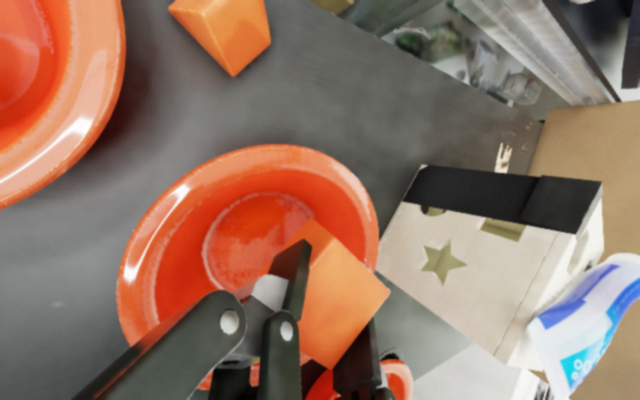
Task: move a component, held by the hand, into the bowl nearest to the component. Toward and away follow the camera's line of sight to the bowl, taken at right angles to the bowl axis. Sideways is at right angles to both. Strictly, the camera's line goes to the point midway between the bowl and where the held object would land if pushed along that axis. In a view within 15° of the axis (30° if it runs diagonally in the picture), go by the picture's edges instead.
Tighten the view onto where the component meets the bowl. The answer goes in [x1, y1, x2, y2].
[80, 20, 460, 400]
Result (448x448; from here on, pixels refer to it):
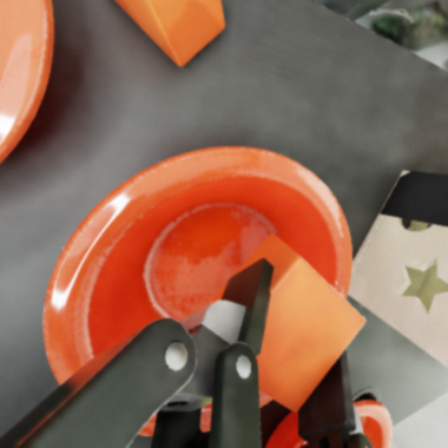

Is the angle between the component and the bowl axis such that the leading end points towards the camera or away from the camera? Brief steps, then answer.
If it were straight, the component would be seen about 40° from end-on
It's seen about 30° from end-on
Its rear end leans 40 - 30 = 10° towards the camera, so its leading end points away from the camera
Final answer: Away

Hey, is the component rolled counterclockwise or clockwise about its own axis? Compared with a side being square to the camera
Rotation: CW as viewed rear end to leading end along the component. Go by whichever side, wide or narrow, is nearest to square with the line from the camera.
Counterclockwise

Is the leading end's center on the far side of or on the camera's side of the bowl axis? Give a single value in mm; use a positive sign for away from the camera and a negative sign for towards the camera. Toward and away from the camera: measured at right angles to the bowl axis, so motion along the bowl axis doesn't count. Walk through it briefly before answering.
Leading end at (270, 289), bowl at (244, 300)
Gap along the axis ≈ 13.2 mm
Pushed straight in, it lands at (260, 279)
Its miss has a component of 5.8 px towards the camera
Scale that way ≈ 1.35 px/mm
Offset = 5.8 / 1.35 = 4.3 mm
Final answer: -4.3

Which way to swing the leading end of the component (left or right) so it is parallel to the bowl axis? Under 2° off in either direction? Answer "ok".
Left

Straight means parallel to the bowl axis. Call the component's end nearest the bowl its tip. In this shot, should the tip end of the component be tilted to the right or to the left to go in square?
It should be tilted to the left.

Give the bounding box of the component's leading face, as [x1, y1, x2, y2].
[208, 231, 322, 345]

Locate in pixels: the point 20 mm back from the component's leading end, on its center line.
(283, 306)

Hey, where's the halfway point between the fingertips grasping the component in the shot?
(289, 302)

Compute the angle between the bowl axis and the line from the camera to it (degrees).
38
